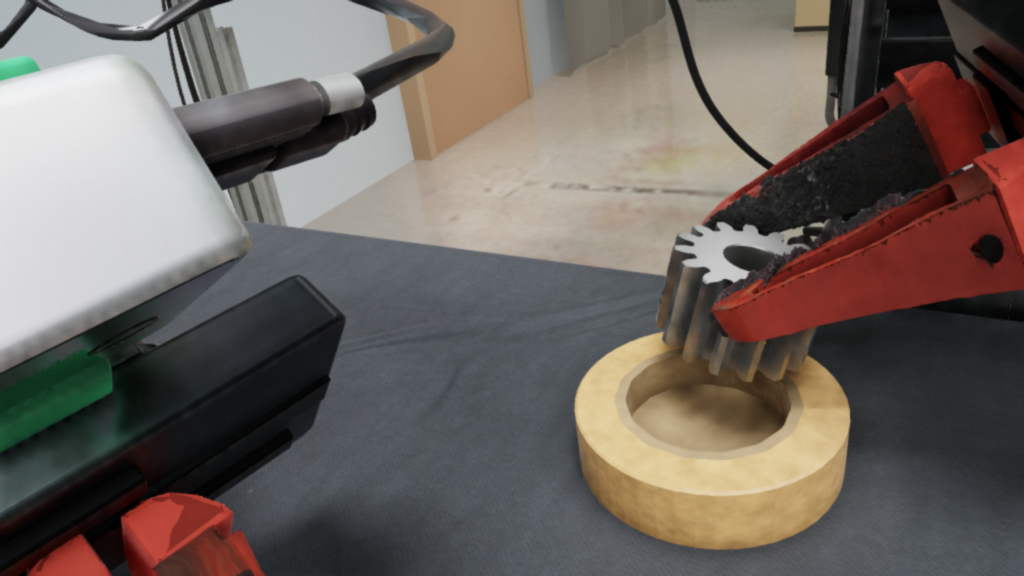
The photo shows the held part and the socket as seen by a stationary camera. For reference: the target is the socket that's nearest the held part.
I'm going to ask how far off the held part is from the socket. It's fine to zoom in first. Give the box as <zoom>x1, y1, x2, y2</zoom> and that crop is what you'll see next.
<zoom>550, 120, 960, 530</zoom>
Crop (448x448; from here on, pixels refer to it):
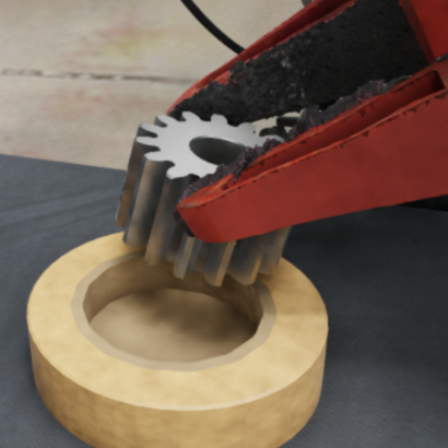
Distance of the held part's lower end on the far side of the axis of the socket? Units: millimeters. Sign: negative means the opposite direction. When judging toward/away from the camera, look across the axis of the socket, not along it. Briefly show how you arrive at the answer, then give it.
Lower end at [196, 235], socket at [170, 303]
Gap along the axis ≈ 10.1 mm
Pushed straight in, it lands at [196, 267]
Its miss has a component of 37.0 px to the far side
Scale that way ≈ 2.32 px/mm
Offset = 37.0 / 2.32 = 15.9 mm
So: 15.9
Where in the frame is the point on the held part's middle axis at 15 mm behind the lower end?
[211, 186]
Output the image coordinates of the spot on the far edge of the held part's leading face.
[195, 193]
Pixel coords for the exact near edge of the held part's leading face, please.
[197, 284]
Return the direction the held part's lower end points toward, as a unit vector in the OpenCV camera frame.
[-0.09, 0.84, 0.53]
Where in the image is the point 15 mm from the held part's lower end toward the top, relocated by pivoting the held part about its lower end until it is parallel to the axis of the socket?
[197, 185]
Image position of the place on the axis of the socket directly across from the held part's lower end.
[170, 270]
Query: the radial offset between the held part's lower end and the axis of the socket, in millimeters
17.2
